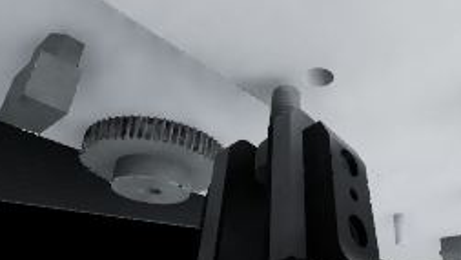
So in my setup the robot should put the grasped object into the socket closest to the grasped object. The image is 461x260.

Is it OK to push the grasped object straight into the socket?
Not yet. Swing the grasped object's rear end 11 deg to the far side, pivoting on its leading end. Move the grasped object 8.7 mm right and 1.2 mm to the near side. Then guide it straight in.
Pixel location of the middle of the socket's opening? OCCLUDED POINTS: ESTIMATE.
[317, 78]
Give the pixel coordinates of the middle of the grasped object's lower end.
[286, 95]
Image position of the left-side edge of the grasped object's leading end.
[272, 94]
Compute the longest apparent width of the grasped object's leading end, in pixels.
28 px
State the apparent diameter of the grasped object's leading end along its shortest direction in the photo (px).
20 px
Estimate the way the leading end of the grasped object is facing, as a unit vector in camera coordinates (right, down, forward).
[0.03, -0.78, 0.63]
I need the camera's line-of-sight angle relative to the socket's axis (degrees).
53 deg
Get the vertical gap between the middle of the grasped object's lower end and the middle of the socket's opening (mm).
5.5 mm
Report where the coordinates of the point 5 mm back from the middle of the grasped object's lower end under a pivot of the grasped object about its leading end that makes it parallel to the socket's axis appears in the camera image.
[285, 110]
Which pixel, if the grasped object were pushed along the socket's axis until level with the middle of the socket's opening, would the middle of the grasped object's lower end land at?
[287, 79]
